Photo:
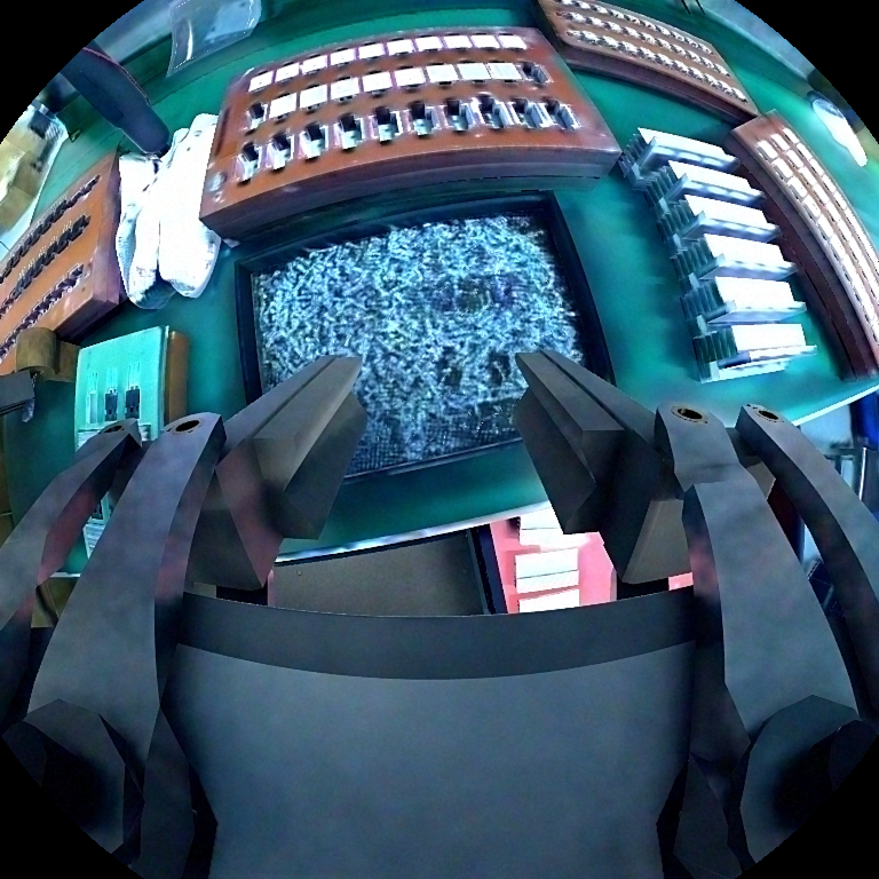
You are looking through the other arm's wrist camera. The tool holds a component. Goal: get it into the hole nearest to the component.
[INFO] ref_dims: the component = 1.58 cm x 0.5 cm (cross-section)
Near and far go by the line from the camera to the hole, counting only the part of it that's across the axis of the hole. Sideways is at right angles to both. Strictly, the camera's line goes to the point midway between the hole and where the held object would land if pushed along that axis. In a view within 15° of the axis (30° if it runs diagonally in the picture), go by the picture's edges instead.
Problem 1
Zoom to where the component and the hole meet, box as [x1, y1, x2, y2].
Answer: [0, 340, 120, 460]
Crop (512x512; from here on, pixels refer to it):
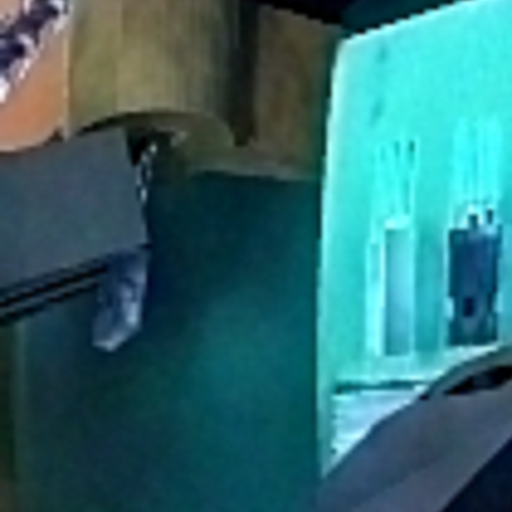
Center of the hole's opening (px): [148, 149]
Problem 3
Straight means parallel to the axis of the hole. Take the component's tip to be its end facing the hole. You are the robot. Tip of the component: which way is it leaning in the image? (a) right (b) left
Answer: a
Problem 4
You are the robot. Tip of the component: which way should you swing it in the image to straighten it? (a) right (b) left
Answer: b
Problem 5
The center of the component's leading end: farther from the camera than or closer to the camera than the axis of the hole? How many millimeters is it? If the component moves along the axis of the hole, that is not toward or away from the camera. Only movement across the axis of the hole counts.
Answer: Can't tell exactly from this view: somewhere between 14 mm closer and 2 mm closer. I'd look again from closer, or from another side.
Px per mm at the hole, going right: 4.2
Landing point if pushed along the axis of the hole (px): [142, 142]
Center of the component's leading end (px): [142, 155]
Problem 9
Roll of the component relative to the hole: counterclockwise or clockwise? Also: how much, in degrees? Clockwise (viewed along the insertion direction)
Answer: Can't tell exactly from this view: probably between 25° clockwise and 9° counterclockwise. I'd look again from closer, or from another side.
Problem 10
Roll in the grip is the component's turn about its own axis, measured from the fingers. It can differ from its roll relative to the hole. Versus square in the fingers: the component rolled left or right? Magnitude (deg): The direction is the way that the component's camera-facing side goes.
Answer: Can't tell exactly from this view: somewhere between 22° left and 13° right. I'd look again from closer, or from another side.
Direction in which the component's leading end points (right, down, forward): [-0.21, -0.96, 0.20]
